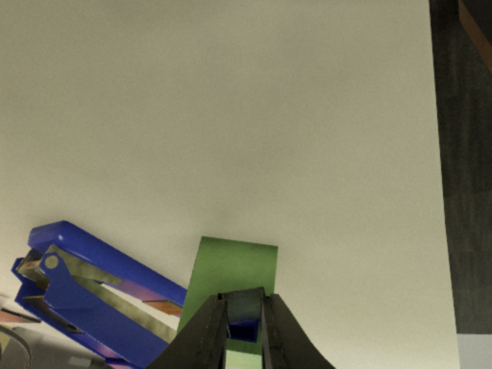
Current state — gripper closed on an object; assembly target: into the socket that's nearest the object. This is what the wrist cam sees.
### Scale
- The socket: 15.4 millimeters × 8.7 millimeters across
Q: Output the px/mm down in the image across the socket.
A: 2.8

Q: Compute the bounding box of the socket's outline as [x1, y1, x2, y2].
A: [212, 309, 256, 340]

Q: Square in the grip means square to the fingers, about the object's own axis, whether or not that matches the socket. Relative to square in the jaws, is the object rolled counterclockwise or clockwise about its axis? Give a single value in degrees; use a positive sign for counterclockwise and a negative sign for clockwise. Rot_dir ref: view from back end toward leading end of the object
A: 10

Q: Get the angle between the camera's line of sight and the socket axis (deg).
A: 13°

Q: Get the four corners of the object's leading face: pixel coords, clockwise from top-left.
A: (227, 322), (260, 316), (262, 332), (229, 338)

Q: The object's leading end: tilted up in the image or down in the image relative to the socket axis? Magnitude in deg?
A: 0°

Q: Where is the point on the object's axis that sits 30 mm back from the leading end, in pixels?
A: (244, 303)

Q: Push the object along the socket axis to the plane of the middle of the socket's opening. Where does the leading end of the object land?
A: (245, 329)

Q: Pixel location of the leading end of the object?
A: (245, 327)

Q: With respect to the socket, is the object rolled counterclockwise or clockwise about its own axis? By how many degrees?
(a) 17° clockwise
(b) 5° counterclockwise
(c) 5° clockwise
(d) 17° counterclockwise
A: d

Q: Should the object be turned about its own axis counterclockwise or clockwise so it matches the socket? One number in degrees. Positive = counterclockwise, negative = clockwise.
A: -17

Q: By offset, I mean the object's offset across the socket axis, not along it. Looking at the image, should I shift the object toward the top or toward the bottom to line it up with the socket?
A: Shift it toward the top of the image.

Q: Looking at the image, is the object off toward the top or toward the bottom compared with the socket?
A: It's off toward the bottom of the image.
